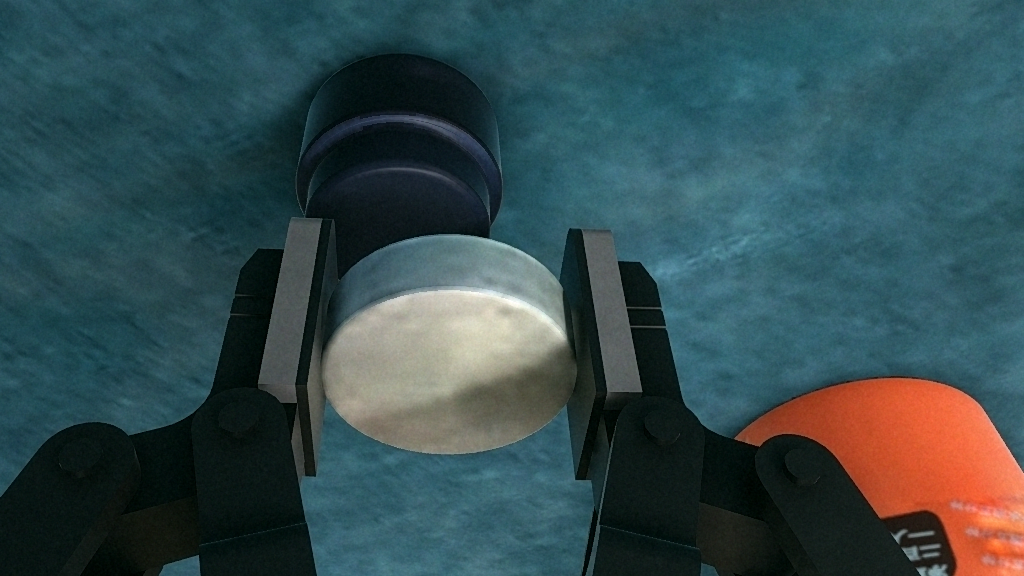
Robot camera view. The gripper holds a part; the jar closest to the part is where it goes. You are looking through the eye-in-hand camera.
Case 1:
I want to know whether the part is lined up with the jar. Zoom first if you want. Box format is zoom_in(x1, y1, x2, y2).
zoom_in(210, 0, 730, 520)
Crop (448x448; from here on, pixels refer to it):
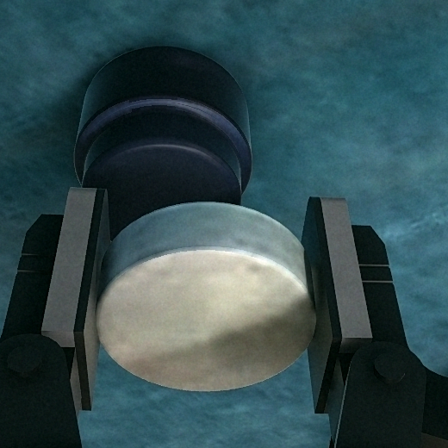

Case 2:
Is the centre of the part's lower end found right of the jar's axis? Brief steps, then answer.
Leading end at (206, 278), jar at (161, 205)
Gap along the axis ≈ 24.9 mm
Pushed straight on, it lands at (206, 191)
Its miss has a component of 44.6 px right
Scale that way ≈ 4.7 px/mm
Offset = 44.6 / 4.7 = 9.5 mm
So: Yes

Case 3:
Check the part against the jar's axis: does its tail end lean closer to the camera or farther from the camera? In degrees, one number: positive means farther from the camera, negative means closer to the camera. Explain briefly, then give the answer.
Leading end at (206, 278)
10 mm back along its center line: (206, 318)
If it were straight, that would be at (206, 318)
The difference has a component of 0.5 px closer to the camera
At about 3.5 px/mm, that's 0.5 / 3.5 = 0.1 mm
Its tail end leans asin(0.1 / 10) = 1° that way, so its leading end points farther from the camera
So: -1

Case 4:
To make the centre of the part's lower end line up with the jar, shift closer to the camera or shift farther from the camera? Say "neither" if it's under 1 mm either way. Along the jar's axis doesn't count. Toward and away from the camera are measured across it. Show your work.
Leading end at (206, 278), jar at (161, 205)
Gap along the axis ≈ 24.9 mm
Pushed straight on, it lands at (206, 191)
Its miss has a component of 15.1 px closer to the camera
Scale that way ≈ 3.47 px/mm
Offset = 15.1 / 3.47 = 4.4 mm
So: Farther
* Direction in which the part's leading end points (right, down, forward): [-0.04, -0.71, 0.71]
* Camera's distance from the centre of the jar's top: 18.0 cm
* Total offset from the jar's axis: 10.5 mm
